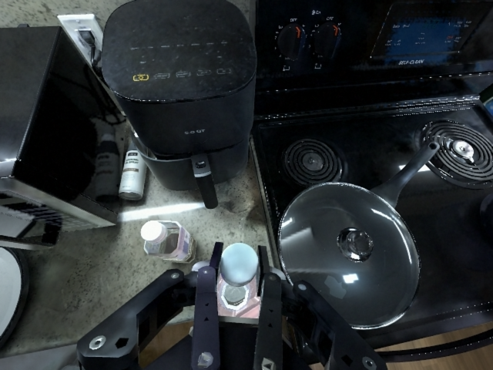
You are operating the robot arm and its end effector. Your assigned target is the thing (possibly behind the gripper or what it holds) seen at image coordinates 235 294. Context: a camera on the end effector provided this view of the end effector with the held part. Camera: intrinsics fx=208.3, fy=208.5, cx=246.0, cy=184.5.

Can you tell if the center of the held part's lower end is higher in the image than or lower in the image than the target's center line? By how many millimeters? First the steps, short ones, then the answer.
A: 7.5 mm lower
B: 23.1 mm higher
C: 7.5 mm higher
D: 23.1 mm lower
Leading end at [238, 266], target at [235, 294]
Gap along the axis ≈ 33.5 mm
Pushed straight on, it lands at [237, 268]
Its miss has a component of 25.9 px toward the top of the picture
Scale that way ≈ 1.12 px/mm
Offset = 25.9 / 1.12 = 23.1 mm
So: B
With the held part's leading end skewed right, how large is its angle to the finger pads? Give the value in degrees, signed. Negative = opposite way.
0
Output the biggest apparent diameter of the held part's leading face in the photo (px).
39
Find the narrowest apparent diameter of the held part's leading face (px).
37
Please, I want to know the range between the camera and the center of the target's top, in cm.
22.7 cm
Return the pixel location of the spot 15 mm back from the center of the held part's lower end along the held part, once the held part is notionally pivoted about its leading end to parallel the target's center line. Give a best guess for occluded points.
[238, 265]
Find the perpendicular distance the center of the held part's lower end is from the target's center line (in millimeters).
23.3
